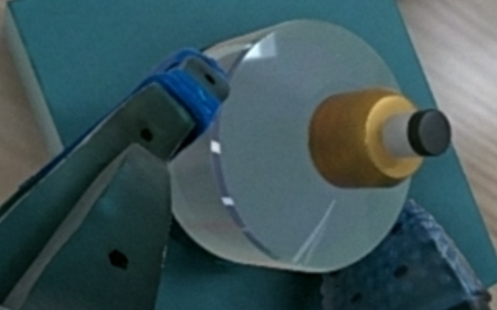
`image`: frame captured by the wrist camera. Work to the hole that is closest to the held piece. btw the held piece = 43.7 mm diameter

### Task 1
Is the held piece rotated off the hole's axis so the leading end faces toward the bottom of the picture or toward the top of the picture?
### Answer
up

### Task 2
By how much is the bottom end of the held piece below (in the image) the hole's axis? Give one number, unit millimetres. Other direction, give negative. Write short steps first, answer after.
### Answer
Leading end at x=255, y=149, hole at x=246, y=151
Gap along the axis ≈ 5.4 mm
Pushed straight in, it lands at x=246, y=151
Its miss has a component of 0.4 px toward the bottom of the picture
Scale that way ≈ 4.94 px/mm
Offset = 0.4 / 4.94 = 0.1 mm
=> 0.1

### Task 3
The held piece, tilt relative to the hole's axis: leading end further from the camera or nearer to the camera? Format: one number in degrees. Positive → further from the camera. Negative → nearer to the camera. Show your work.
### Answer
If it were straight, the held piece would be seen about 21° from end-on
It's seen about 33° from end-on
Its rear end leans 33 - 21 = 12° further from the camera, so its leading end points nearer to the camera
=> -12
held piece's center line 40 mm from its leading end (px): x=398, y=135
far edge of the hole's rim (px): x=342, y=125
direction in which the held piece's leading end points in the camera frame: [-0.58, 0.12, 0.80]
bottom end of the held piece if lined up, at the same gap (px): x=255, y=148
